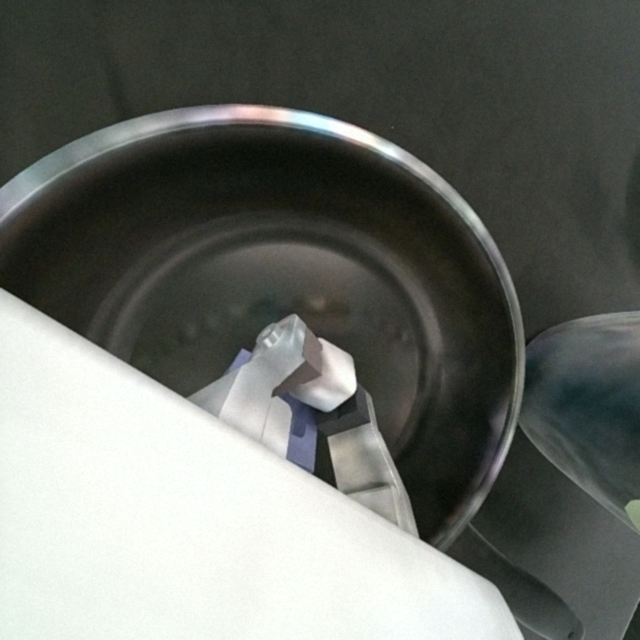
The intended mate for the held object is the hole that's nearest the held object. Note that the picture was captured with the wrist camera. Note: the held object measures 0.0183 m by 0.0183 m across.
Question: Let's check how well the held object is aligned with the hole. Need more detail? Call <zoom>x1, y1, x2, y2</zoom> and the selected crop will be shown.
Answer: <zoom>230, 350, 370, 490</zoom>
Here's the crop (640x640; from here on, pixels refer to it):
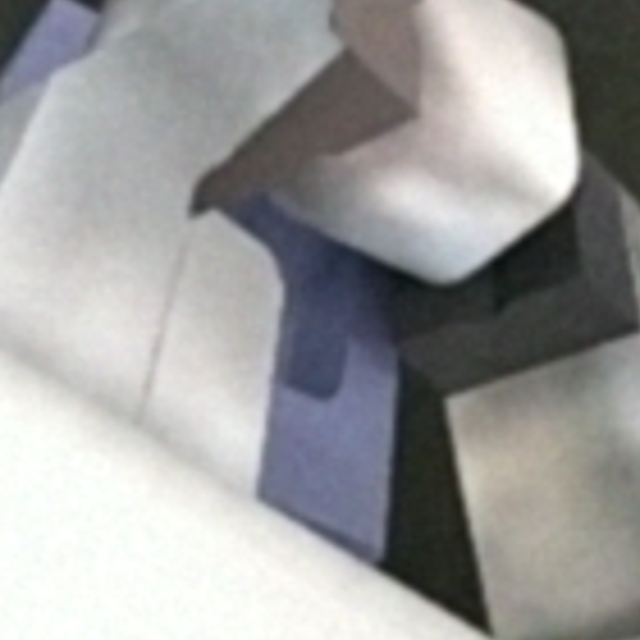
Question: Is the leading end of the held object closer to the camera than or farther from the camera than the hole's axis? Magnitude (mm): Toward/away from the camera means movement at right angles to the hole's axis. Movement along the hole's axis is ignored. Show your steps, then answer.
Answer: Leading end at (358, 169), hole at (264, 264)
Gap along the axis ≈ 13.4 mm
Pushed straight in, it lands at (275, 247)
Its miss has a component of 19.2 px farther from the camera
Scale that way ≈ 8.8 px/mm
Offset = 19.2 / 8.8 = 2.2 mm
Answer: Farther, 2.2 mm
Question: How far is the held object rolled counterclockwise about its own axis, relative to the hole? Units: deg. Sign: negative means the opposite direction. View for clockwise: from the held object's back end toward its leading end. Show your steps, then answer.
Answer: Across its leading end, its midline runs from (269, 125) to (442, 209)
Matched to the hole, that would run from (270, 121) to (442, 214)
So it's rolled about 3° counterclockwise
Answer: 3
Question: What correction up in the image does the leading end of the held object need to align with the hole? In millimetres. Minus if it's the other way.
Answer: -0.4
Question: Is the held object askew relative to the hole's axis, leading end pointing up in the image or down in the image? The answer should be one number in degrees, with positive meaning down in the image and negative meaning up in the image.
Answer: -1
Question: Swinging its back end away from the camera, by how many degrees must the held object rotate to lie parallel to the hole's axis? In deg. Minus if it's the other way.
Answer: 2
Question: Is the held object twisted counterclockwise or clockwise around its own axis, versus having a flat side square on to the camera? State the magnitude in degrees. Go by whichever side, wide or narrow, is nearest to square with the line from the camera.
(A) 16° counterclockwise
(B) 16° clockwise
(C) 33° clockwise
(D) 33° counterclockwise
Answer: D
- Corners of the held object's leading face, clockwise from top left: (284, 52), (443, 134), (441, 298), (251, 213)
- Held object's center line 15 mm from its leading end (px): (466, 71)
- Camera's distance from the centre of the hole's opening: 9.4 cm
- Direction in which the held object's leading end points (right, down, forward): [-0.58, 0.66, 0.48]
